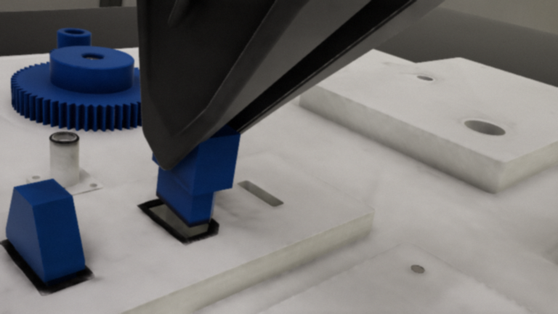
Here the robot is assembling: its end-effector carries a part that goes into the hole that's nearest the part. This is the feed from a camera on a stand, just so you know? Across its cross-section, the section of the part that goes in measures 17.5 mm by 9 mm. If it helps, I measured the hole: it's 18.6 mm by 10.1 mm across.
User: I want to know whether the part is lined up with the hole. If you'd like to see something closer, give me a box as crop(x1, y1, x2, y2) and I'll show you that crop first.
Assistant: crop(90, 140, 250, 300)
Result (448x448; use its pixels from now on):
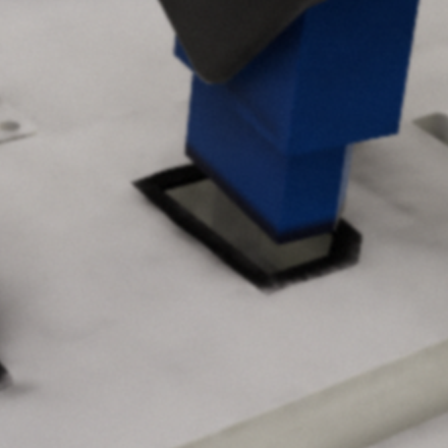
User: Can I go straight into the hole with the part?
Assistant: Not yet. Twist the part 5 degrees counterclockwise, as seen from its tail end. Shift the part 0.001 m left and 0.002 m farther from the camera. Then push it straight in.
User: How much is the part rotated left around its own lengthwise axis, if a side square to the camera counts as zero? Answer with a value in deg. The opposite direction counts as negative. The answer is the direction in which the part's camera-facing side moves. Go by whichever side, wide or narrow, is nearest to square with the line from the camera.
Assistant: -34
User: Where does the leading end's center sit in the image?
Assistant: (271, 188)
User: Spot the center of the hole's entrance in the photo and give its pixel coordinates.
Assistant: (255, 215)
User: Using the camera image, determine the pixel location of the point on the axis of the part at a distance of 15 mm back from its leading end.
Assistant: (289, 44)
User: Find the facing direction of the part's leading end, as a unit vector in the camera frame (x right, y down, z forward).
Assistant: [-0.17, 0.90, 0.40]
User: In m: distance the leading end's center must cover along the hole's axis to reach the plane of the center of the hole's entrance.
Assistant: 0.004 m
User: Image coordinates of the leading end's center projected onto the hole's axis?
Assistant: (258, 178)
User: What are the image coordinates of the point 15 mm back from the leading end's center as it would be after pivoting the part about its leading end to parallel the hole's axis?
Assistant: (284, 43)
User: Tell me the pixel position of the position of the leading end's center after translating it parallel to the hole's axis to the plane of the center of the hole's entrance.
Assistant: (268, 226)
